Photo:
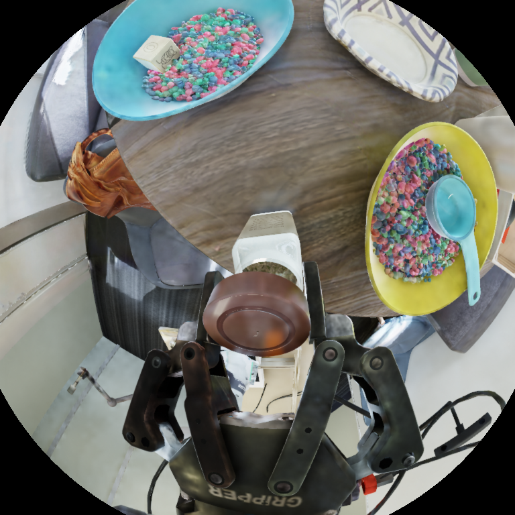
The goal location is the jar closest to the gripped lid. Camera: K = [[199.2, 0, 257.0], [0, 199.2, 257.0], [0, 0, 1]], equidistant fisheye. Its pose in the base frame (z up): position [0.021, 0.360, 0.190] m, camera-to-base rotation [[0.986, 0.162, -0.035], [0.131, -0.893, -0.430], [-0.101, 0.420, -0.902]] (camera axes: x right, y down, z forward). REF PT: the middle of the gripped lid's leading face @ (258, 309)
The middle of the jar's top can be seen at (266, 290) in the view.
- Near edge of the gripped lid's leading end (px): (262, 271)
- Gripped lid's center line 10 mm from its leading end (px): (255, 327)
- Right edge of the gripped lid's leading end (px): (306, 314)
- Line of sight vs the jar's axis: 35°
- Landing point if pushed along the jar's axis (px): (261, 287)
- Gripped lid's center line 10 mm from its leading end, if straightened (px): (255, 325)
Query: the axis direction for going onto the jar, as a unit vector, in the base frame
[0.00, 0.00, -1.00]
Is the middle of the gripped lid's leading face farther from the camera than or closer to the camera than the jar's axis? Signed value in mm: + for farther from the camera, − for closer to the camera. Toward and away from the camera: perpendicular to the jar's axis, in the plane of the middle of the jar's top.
-2.0
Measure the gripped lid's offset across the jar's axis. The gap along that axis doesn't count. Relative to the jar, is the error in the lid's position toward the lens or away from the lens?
Toward the lens
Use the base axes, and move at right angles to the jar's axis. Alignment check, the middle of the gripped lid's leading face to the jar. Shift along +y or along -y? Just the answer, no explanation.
-y
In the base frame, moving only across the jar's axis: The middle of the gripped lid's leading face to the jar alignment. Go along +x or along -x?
+x
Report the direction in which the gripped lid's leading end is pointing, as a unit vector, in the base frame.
[-0.02, 0.15, -0.99]
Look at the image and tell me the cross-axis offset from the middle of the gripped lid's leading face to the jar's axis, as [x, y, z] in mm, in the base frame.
[3.0, -1.9, 0.0]
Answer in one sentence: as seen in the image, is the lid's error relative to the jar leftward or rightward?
Its error is leftward.
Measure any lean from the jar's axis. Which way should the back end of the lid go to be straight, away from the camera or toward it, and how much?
Toward the camera, 8 degrees.
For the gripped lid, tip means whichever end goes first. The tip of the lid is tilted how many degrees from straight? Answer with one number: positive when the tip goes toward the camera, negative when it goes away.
+8°
